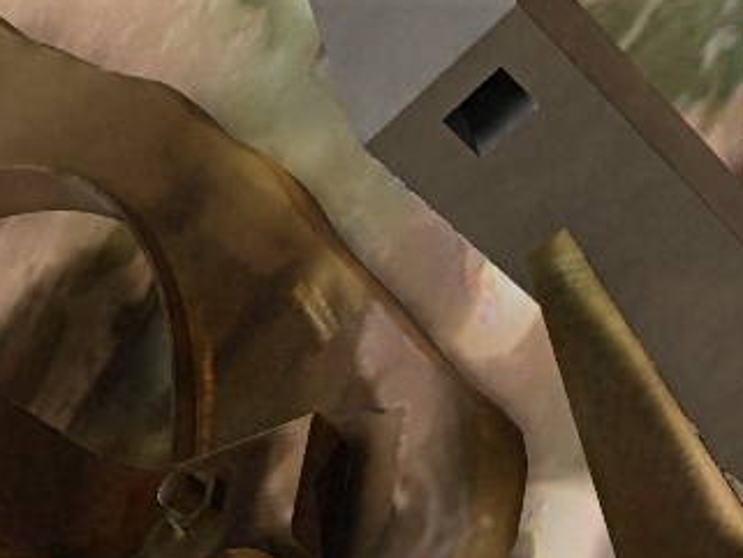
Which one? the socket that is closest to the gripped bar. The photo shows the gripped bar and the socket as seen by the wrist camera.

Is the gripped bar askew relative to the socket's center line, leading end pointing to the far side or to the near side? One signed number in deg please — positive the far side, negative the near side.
+1
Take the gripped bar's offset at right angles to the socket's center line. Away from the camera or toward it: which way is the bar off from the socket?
away
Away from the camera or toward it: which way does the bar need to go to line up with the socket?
toward
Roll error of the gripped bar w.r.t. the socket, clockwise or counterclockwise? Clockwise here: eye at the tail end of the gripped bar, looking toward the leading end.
clockwise
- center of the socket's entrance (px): [491, 113]
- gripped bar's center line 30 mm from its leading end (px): [644, 447]
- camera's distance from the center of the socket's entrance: 20.5 cm
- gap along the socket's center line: 18.9 mm
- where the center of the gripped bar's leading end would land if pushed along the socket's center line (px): [511, 153]
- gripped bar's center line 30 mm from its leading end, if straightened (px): [641, 452]
